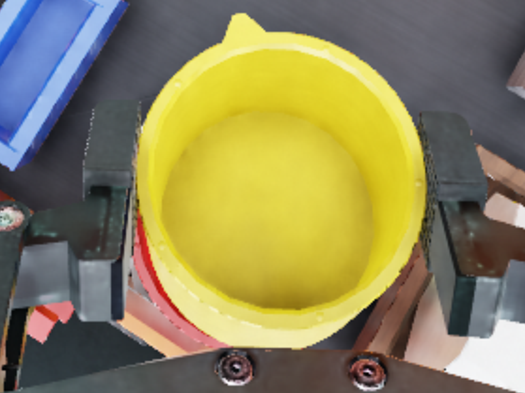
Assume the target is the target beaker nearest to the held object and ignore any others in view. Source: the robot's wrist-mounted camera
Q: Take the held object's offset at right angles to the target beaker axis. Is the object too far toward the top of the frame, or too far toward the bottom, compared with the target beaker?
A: Too far toward the top
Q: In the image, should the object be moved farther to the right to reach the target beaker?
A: No
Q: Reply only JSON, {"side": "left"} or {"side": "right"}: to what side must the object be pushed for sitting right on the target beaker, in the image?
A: {"side": "left"}
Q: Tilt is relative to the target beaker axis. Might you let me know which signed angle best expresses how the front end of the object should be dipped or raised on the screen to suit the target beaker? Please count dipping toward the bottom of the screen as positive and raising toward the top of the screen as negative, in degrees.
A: -19°
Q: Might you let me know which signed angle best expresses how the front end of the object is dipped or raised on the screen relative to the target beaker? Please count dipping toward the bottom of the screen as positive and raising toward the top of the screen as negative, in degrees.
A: +19°
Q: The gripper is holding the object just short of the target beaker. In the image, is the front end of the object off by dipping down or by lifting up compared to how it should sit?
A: down
